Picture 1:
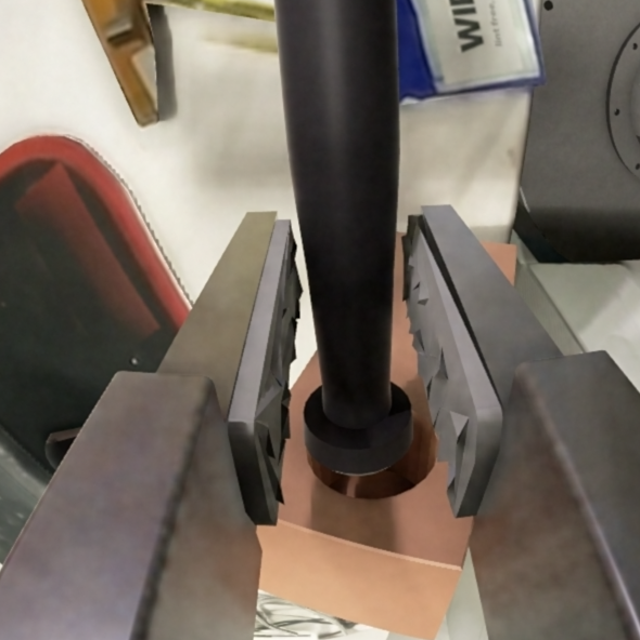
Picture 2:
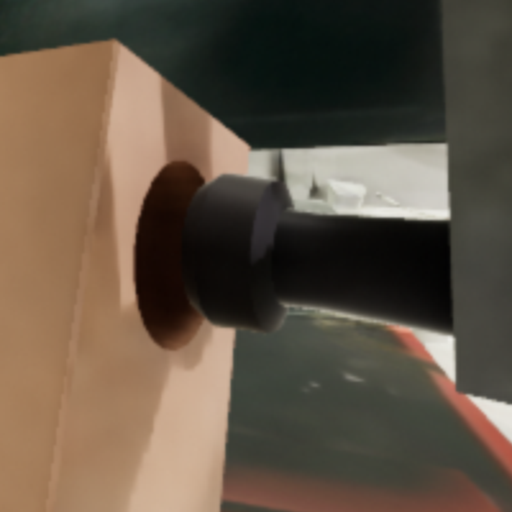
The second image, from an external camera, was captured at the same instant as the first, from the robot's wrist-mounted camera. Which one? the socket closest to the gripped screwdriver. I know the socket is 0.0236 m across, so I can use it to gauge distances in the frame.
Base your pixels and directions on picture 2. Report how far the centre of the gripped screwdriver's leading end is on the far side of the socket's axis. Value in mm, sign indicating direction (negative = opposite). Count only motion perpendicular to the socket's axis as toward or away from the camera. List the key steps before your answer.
Picture 2: leading end at (207, 246), socket at (180, 253)
Picture 1: leading end at (359, 440), socket at (372, 446)
Let g be the gap along the axis, d the offset away from picture 2's camera, and s the offset downward in picture 2
s ≈ -1.2 mm
In picture 2 it looks 3.2 mm out along the axis: 0.91 g + 0.42 d = 3.2
In picture 1 it looks -2.3 mm across the axis (right is positive): -0.98 d + 0.2 s = -2.3
Solving: g = 2.5 mm, d = 2.1 mm
Answer: +2.1

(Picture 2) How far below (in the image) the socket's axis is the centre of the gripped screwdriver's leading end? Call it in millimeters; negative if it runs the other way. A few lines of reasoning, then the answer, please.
Leading end at (207, 246), socket at (180, 253)
Gap along the axis ≈ 2.6 mm
Pushed straight in, it lands at (188, 244)
Its miss has a component of 9.7 px toward the top of the picture
Scale that way ≈ 7.9 px/mm
Offset = 9.7 / 7.9 = 1.2 mm
Answer: -1.2

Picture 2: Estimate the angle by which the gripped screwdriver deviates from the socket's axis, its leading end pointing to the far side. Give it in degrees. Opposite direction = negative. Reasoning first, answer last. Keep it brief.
Leading end at (207, 246)
20 mm back along its center line: (394, 270)
If it were straight, that would be at (393, 266)
The difference has a component of 0.7 px to the far side
At about 1.77 px/mm, that's 0.7 / 1.77 = 0.4 mm
Its tail end leans asin(0.4 / 20) = 1° that way, so its leading end points to the near side
Answer: -1

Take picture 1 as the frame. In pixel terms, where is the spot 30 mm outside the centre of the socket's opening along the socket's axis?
(371, 316)

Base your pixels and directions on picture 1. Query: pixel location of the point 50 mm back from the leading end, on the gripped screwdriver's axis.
(344, 167)

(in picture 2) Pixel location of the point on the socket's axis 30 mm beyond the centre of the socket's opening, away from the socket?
(483, 288)

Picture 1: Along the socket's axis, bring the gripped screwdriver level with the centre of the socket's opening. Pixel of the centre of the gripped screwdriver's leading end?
(359, 449)

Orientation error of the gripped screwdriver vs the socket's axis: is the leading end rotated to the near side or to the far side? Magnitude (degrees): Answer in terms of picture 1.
near side, 1 degree
